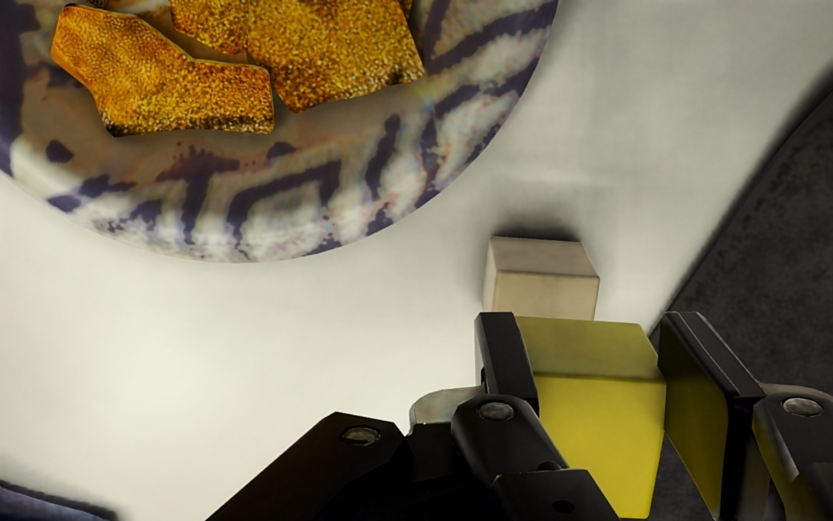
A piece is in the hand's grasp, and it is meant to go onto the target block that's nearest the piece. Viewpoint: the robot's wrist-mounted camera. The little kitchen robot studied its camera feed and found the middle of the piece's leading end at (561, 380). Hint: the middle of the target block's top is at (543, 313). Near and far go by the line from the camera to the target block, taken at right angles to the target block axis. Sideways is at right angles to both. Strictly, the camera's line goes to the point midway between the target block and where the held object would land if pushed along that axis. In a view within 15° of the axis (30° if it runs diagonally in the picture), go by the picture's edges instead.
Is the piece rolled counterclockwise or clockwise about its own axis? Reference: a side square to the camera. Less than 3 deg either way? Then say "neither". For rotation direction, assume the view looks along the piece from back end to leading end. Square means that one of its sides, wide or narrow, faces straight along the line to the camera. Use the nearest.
clockwise
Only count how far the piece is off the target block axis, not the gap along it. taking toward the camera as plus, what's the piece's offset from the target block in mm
+3.4 mm
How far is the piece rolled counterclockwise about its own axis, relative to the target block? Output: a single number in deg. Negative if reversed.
0
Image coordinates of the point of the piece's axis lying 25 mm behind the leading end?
(584, 439)
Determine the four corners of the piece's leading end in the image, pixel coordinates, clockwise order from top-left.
(499, 312), (640, 322), (620, 445), (485, 437)
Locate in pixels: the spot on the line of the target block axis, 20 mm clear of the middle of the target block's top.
(557, 346)
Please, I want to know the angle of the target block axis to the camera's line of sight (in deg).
25 deg
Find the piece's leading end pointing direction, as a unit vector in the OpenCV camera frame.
[-0.02, -0.31, 0.95]
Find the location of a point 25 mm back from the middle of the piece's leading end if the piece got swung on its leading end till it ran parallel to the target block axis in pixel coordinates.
(585, 441)
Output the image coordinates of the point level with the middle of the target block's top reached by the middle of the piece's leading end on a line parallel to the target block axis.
(532, 304)
